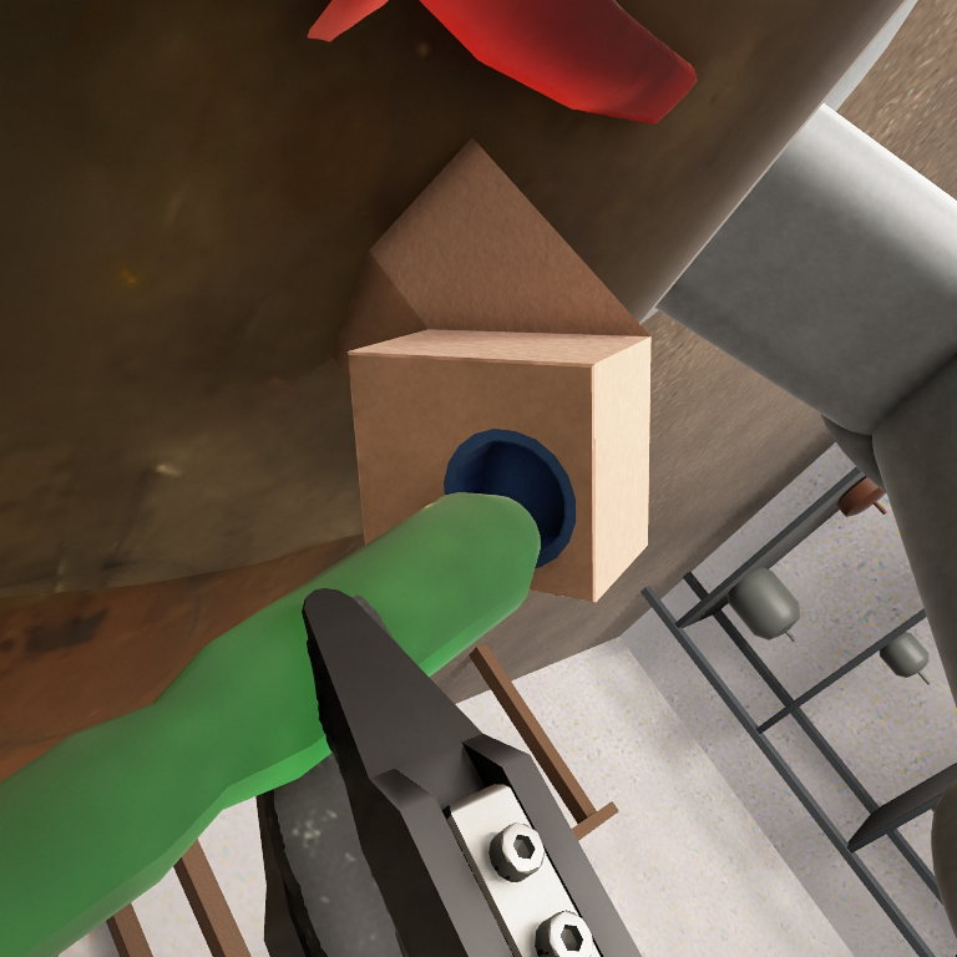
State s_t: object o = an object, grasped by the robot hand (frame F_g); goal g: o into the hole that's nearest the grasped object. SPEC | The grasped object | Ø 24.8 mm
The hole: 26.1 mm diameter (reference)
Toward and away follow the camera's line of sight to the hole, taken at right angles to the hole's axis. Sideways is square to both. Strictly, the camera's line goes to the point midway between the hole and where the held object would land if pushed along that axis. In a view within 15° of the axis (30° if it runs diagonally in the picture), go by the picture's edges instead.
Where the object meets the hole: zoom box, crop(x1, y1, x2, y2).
crop(140, 370, 720, 950)
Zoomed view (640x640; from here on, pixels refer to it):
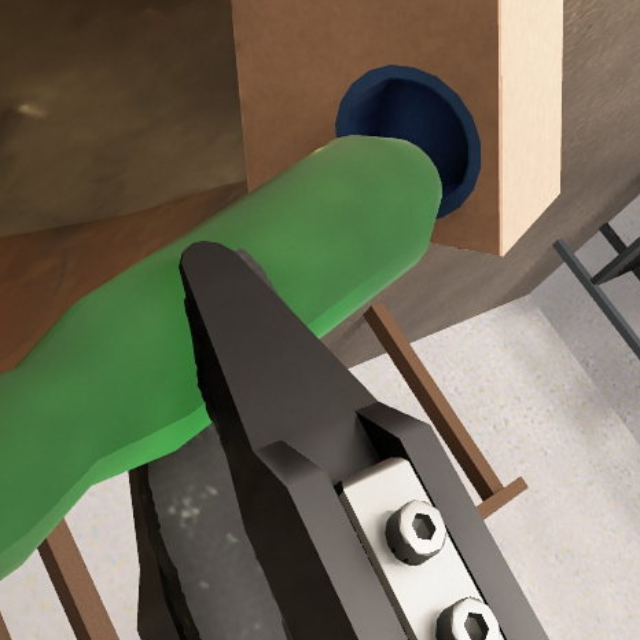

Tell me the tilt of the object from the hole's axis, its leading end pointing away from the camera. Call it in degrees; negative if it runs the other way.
-6

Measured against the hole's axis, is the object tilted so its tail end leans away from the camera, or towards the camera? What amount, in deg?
Away, 6 degrees

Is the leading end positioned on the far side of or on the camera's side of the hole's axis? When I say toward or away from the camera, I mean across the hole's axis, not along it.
Camera's side

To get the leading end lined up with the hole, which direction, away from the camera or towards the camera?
Away

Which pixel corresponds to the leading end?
(403, 181)

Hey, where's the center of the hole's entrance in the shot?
(405, 144)

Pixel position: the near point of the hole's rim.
(454, 109)

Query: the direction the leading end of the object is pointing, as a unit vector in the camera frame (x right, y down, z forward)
[0.56, -0.32, 0.76]

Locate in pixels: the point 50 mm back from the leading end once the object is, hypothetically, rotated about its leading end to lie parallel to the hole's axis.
(231, 310)

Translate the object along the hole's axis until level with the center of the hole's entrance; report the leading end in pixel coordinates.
(436, 156)

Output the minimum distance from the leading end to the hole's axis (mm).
6.7 mm
